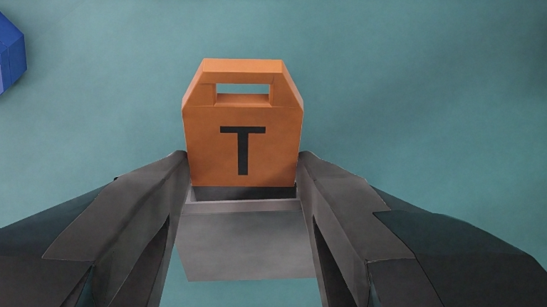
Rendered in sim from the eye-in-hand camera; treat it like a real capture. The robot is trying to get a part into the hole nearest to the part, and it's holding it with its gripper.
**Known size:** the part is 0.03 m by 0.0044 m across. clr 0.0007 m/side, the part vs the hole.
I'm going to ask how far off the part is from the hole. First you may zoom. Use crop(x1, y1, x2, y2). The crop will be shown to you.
crop(160, 0, 360, 200)
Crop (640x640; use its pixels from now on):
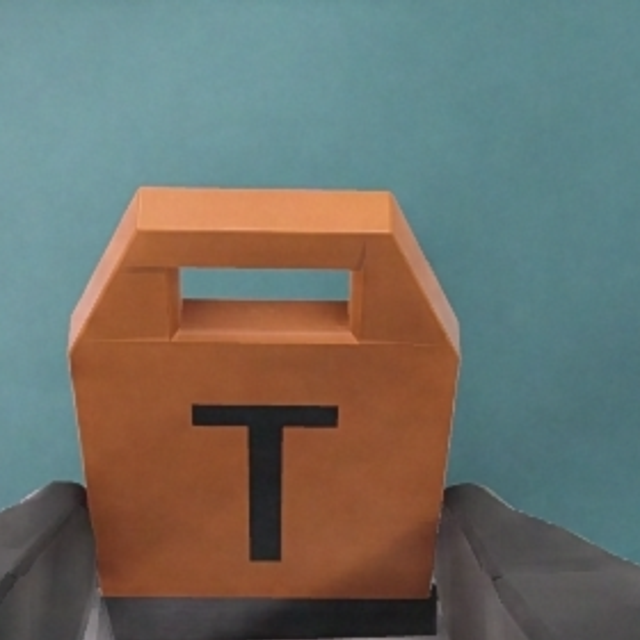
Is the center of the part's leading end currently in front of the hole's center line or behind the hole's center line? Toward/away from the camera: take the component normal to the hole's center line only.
behind
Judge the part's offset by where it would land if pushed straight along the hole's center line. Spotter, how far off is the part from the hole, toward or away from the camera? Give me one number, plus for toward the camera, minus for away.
-2.4 mm
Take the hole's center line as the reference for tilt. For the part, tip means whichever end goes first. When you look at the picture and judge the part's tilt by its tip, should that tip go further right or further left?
The tip should go further right.
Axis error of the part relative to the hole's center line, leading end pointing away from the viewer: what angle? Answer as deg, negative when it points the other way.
1.3
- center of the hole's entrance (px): (267,614)
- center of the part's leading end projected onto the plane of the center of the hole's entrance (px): (267,593)
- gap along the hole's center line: 2.3 mm
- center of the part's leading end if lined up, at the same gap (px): (266,600)
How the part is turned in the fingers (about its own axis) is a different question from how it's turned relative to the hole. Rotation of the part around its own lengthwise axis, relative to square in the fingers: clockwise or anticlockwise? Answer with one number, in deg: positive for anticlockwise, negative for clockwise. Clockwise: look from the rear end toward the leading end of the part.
-0.2
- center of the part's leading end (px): (266,579)
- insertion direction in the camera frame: [0.03, 0.60, 0.80]
